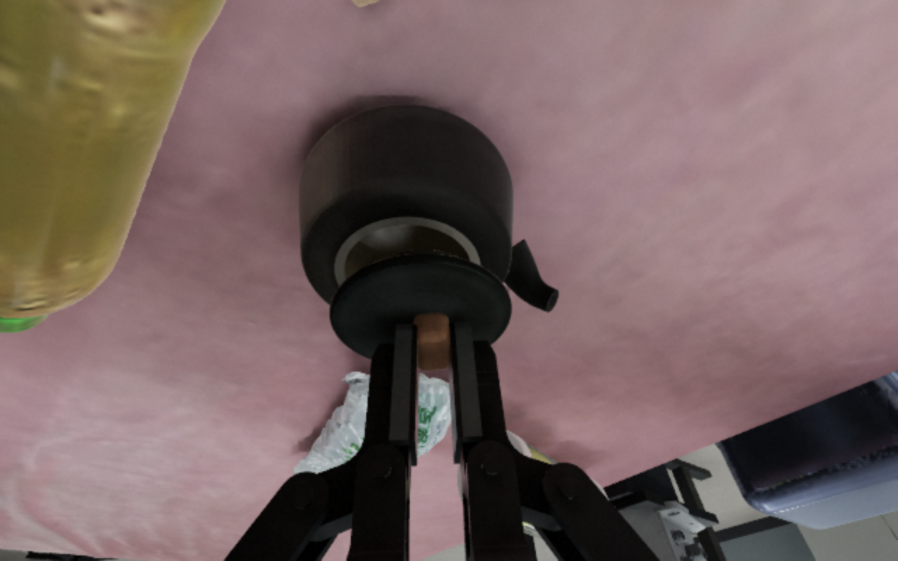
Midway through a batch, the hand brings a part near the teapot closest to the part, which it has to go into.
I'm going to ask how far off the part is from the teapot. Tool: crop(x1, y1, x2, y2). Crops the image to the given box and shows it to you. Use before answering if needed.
crop(200, 50, 540, 390)
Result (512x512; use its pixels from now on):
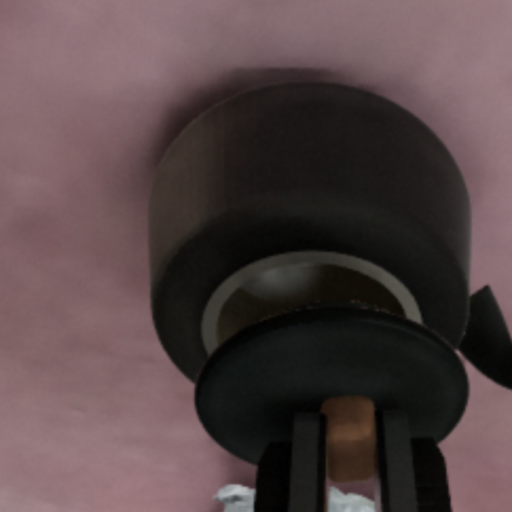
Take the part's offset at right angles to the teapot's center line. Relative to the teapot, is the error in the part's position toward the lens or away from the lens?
Toward the lens
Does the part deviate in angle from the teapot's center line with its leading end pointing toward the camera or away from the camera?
toward
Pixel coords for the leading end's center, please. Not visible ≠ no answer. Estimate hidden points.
[332, 362]
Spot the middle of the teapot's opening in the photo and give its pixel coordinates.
[313, 337]
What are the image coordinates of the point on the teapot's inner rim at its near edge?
[311, 263]
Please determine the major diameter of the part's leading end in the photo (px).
181 px
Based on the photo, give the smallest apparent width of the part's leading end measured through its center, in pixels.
115 px
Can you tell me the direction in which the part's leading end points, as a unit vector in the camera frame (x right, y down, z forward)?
[-0.07, -0.76, 0.65]
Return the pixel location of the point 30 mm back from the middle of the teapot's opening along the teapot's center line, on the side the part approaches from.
[313, 429]
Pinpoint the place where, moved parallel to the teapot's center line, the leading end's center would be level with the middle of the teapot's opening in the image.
[330, 304]
